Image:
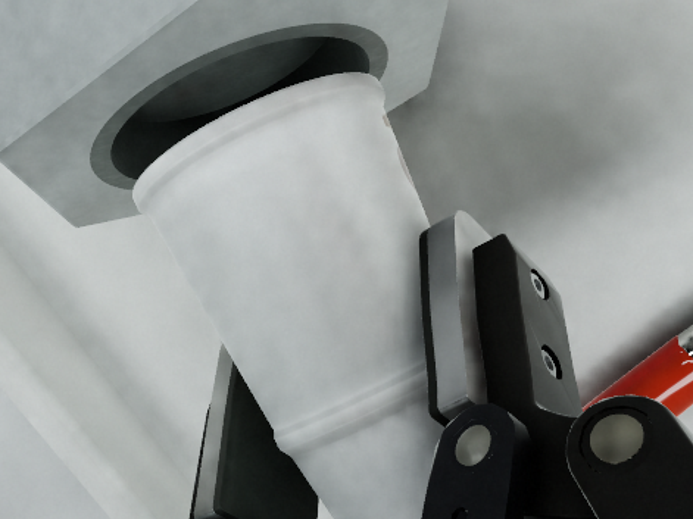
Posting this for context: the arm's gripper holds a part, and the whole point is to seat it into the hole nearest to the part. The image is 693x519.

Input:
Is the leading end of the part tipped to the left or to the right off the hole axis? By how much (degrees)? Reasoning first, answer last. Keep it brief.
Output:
Leading end at (257, 142)
50 mm back along its center line: (387, 410)
If it were straight, that would be at (374, 416)
The difference has a component of 14.4 px to the right
At about 6.18 px/mm, that's 14.4 / 6.18 = 2.3 mm
Its rear end leans asin(2.3 / 50) = 3° that way, so its leading end points to the left
Final answer: 3° left

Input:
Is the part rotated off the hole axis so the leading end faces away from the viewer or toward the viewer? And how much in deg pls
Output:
6° toward
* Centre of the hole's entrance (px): (243, 116)
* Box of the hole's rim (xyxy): [110, 36, 369, 181]
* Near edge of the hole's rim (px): (219, 59)
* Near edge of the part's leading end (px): (242, 104)
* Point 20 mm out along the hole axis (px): (288, 221)
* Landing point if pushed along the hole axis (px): (246, 117)
